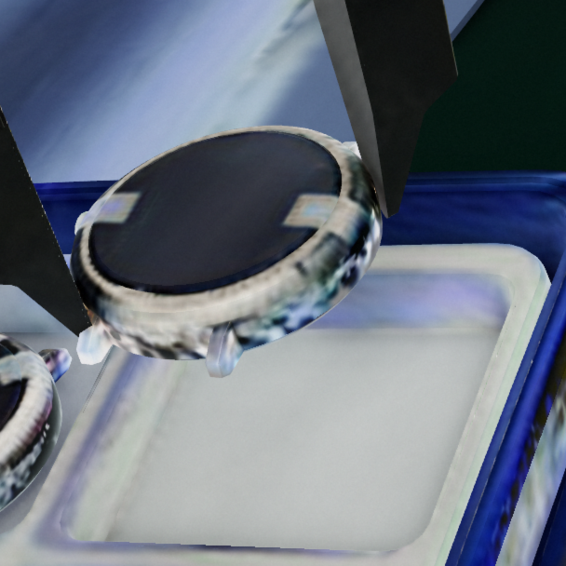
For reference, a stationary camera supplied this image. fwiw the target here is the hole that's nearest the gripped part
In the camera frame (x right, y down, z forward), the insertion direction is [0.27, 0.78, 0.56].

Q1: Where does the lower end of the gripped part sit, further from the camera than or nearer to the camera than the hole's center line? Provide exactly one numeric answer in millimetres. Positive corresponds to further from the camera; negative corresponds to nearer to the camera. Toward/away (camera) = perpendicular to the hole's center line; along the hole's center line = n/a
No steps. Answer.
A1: +2.5
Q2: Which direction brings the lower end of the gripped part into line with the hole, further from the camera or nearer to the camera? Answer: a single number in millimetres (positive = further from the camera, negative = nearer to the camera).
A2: -2.5
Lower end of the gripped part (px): (238, 273)
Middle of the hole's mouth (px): (287, 402)
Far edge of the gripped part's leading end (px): (209, 200)
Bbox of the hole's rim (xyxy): [39, 272, 521, 550]
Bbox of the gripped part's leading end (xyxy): [101, 186, 378, 368]
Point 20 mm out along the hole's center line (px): (247, 302)
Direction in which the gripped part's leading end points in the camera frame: [0.26, 0.79, 0.56]
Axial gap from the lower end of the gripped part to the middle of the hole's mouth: 23.7 mm
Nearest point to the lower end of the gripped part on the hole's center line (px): (240, 283)
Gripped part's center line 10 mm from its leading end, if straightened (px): (217, 220)
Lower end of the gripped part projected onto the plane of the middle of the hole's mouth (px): (285, 392)
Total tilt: 1 deg
